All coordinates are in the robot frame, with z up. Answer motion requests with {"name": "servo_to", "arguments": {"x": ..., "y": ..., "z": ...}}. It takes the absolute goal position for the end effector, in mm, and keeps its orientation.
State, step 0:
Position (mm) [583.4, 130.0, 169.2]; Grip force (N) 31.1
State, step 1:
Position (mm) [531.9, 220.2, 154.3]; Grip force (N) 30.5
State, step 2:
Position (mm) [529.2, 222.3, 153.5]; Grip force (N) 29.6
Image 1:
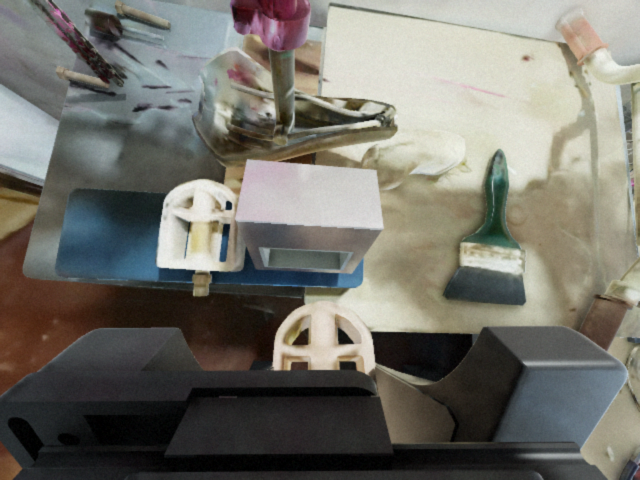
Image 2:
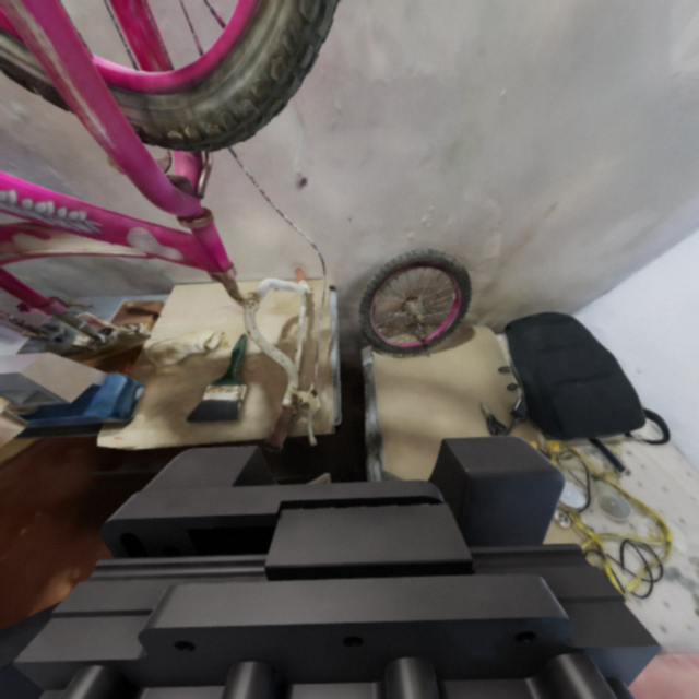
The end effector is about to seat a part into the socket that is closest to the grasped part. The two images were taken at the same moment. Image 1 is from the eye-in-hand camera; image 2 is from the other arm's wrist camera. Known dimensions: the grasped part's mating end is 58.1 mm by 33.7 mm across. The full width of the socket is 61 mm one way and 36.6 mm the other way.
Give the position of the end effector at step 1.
[531.9, 220.2, 154.3]
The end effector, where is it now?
[529.2, 222.3, 153.5]
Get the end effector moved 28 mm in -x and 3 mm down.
{"name": "servo_to", "arguments": {"x": 501.2, "y": 222.3, "z": 150.5}}
